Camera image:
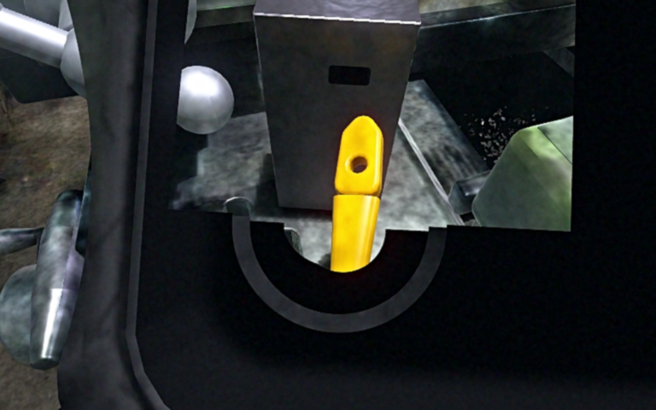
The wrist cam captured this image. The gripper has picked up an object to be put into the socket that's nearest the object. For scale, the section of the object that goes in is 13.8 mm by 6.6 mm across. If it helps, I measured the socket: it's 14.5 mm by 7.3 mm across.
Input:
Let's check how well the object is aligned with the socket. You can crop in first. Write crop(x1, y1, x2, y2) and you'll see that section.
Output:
crop(190, 40, 480, 330)
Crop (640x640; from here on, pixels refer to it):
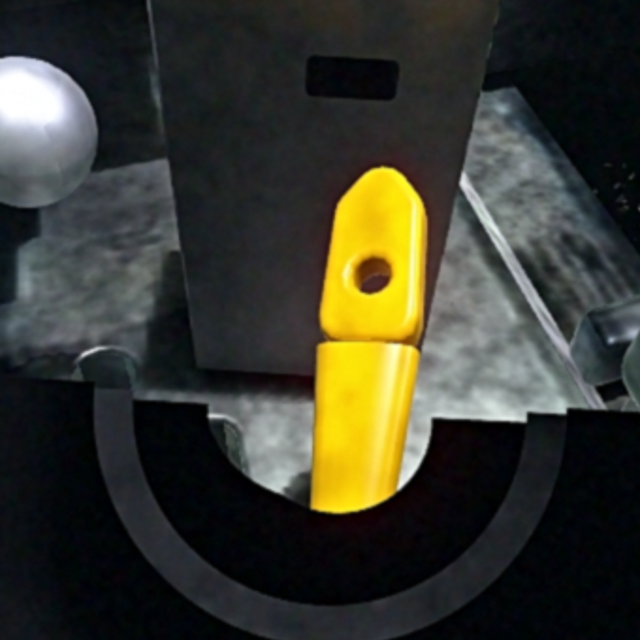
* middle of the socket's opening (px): (351, 78)
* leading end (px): (385, 175)
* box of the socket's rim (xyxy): [304, 54, 400, 101]
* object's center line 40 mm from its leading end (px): (358, 443)
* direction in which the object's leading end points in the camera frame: [0.12, -0.95, 0.30]
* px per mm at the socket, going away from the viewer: 5.6
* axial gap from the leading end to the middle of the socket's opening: 18.5 mm
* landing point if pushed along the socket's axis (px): (386, 98)
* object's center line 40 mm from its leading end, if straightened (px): (385, 403)
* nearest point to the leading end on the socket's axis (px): (348, 155)
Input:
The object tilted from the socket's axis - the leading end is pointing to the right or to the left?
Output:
right
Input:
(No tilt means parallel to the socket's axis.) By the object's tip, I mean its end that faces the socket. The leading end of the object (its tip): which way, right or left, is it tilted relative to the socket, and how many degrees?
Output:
Right, 4.4°
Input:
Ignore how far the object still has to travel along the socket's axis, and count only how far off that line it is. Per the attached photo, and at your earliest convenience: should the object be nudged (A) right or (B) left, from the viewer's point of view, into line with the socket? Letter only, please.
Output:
B
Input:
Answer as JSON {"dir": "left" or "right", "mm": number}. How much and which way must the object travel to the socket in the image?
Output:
{"dir": "left", "mm": 5.5}
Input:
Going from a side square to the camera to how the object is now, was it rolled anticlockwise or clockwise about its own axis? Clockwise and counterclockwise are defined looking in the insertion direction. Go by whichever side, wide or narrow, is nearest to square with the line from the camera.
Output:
anticlockwise
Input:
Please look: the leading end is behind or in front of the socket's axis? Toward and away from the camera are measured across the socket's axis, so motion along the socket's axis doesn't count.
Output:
behind
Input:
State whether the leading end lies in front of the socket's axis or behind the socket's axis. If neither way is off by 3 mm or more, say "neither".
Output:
behind
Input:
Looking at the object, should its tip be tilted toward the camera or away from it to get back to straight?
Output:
away
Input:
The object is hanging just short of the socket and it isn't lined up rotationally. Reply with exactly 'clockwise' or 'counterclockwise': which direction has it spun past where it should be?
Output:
counterclockwise
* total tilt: 19.1 deg
